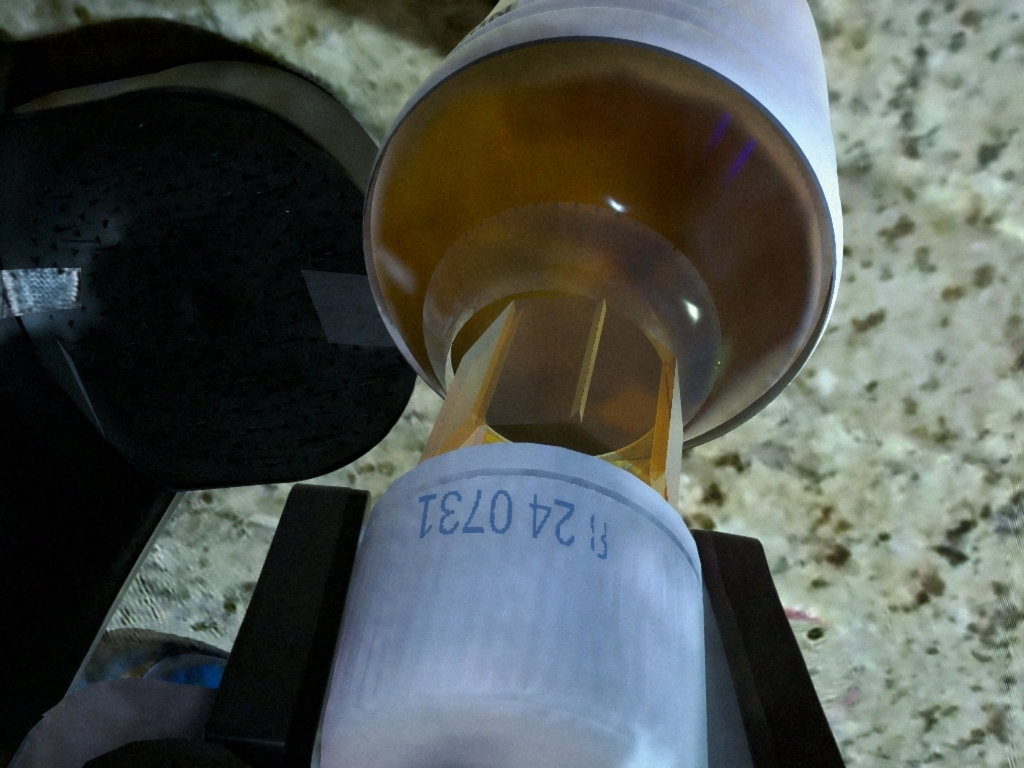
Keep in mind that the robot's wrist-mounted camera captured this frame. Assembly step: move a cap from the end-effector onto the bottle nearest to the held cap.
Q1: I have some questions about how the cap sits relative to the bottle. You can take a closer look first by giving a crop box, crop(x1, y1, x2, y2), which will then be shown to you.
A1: crop(200, 158, 810, 768)
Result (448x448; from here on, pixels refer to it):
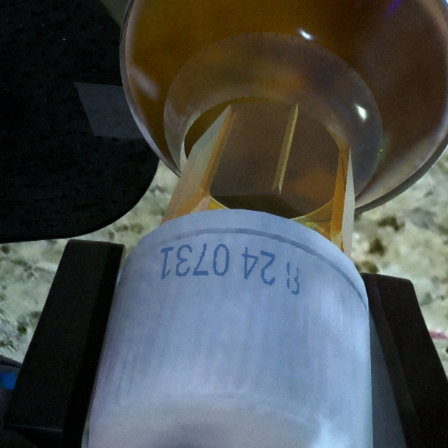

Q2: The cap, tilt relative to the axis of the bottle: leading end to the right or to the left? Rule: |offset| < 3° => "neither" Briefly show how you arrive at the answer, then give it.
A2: Leading end at (242, 302)
10 mm back along its center line: (233, 368)
If it were straight, that would be at (227, 360)
The difference has a component of 8.0 px to the right
At about 8.92 px/mm, that's 8.0 / 8.92 = 0.9 mm
Its tail end leans asin(0.9 / 10) = 5° that way, so its leading end points to the left
=> Left

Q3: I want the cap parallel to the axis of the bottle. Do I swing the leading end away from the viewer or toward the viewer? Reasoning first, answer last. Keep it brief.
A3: If it were straight, the cap would be seen about 42° from end-on
It's seen about 48° from end-on
Its tail end leans 48 - 42 = 6° away from the viewer, so its leading end points toward the viewer
=> Away

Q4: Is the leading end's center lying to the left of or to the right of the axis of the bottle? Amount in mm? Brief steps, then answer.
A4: Leading end at (242, 302), bottle at (251, 264)
Gap along the axis ≈ 7.4 mm
Pushed straight on, it lands at (251, 265)
Its miss has a component of 0.4 px to the right
Scale that way ≈ 7.73 px/mm
Offset = 0.4 / 7.73 = 0.1 mm
=> Right, 0.1 mm

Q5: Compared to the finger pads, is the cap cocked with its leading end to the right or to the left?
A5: Right

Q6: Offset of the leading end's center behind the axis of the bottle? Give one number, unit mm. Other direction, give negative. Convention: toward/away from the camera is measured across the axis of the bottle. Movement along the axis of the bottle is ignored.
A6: 0.1
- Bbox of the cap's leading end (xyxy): [121, 207, 368, 380]
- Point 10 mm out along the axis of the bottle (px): (238, 315)
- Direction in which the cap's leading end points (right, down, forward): [0.11, -0.62, 0.78]
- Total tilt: 8°
